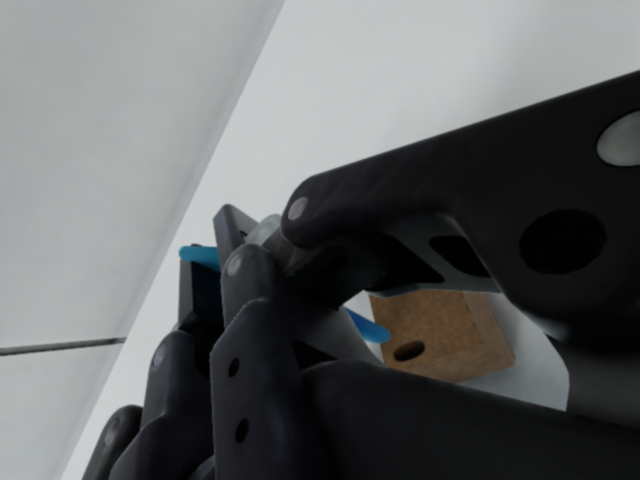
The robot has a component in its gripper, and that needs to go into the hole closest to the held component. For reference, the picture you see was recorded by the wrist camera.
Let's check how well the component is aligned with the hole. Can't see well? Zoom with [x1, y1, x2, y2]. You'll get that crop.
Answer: [350, 300, 450, 400]
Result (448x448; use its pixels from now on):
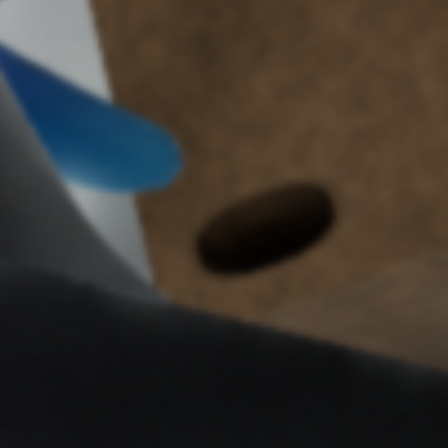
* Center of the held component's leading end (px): x=161, y=178
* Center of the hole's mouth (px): x=264, y=229
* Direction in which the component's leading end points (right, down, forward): [0.64, 0.43, 0.64]
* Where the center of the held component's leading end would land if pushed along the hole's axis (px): x=214, y=204

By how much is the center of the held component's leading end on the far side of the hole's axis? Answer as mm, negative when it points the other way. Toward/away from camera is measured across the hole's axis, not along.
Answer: 6.5

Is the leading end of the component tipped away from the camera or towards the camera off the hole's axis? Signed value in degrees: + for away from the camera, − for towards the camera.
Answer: 0
